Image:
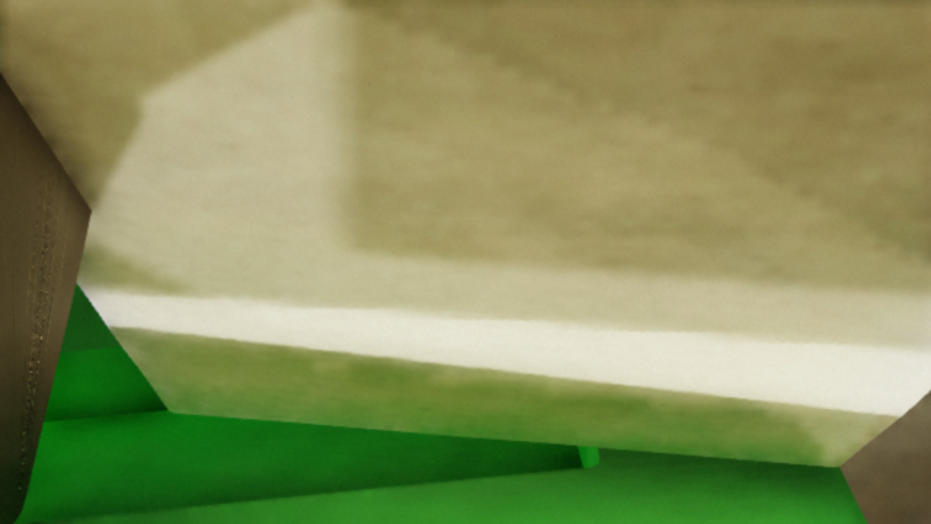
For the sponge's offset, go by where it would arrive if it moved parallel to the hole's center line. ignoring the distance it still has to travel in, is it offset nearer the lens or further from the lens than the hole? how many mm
nearer the lens, 6.4 mm
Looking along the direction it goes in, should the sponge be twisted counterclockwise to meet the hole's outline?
Yes.
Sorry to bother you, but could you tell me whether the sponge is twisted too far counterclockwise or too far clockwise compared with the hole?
Clockwise
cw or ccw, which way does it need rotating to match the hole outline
ccw
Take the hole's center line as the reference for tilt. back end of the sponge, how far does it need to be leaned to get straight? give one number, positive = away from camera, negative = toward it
+27°
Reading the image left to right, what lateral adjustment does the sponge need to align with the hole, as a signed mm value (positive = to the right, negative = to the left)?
-26.5 mm
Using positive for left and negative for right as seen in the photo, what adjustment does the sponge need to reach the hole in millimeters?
+26.5 mm
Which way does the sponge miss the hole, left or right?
right
